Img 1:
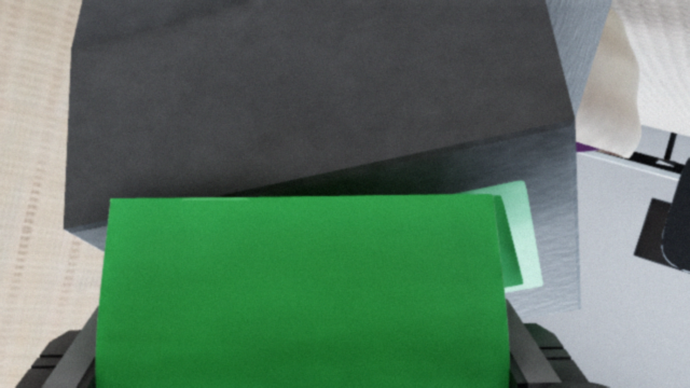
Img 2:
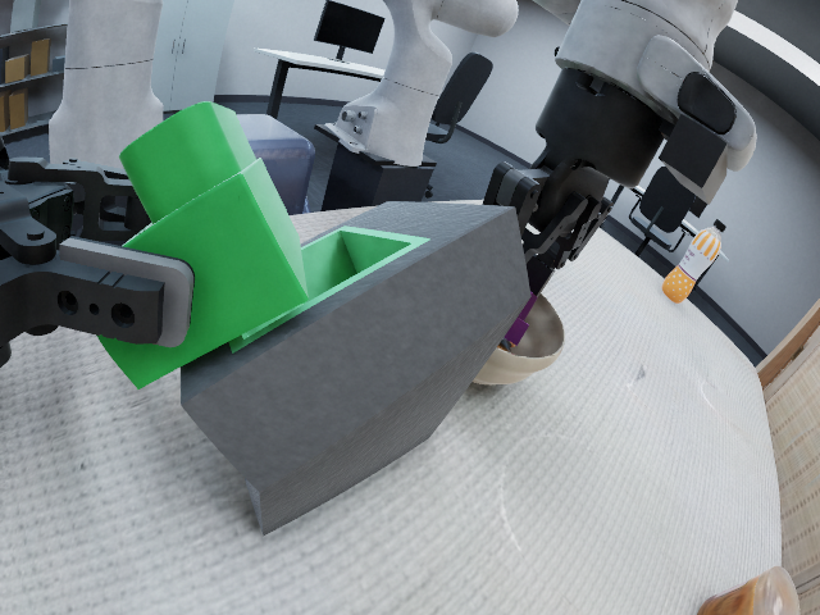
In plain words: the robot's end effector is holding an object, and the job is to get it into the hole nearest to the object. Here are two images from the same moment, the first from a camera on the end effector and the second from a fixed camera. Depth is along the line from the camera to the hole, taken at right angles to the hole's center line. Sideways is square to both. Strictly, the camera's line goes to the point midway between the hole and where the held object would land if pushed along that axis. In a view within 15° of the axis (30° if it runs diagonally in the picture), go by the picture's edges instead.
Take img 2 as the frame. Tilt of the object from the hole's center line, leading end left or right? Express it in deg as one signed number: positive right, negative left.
4
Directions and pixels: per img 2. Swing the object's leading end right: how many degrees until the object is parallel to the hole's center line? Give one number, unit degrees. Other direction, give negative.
-4
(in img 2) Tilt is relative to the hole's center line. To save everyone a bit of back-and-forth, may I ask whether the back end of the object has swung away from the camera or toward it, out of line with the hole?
Toward
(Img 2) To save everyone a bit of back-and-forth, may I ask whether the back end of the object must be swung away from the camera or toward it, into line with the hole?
Away
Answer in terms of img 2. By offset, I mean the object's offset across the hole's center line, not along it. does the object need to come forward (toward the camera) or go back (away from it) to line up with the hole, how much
back, 10 mm
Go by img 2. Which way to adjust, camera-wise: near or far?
Far.
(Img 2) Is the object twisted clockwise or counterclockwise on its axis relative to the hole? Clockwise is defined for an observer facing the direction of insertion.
clockwise
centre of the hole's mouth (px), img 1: (376, 272)
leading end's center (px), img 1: (305, 267)
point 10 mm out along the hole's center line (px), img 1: (381, 313)
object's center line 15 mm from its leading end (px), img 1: (305, 341)
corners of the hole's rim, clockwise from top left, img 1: (188, 256), (501, 194), (524, 284), (291, 325)
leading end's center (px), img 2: (225, 300)
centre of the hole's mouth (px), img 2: (302, 270)
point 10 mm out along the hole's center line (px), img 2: (292, 248)
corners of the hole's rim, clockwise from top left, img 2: (224, 293), (339, 230), (412, 243), (243, 340)
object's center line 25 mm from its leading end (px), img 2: (188, 240)
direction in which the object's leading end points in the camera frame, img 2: [0.31, 0.78, 0.54]
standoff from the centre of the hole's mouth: 7 mm
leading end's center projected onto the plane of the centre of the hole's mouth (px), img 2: (234, 316)
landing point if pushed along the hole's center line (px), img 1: (302, 234)
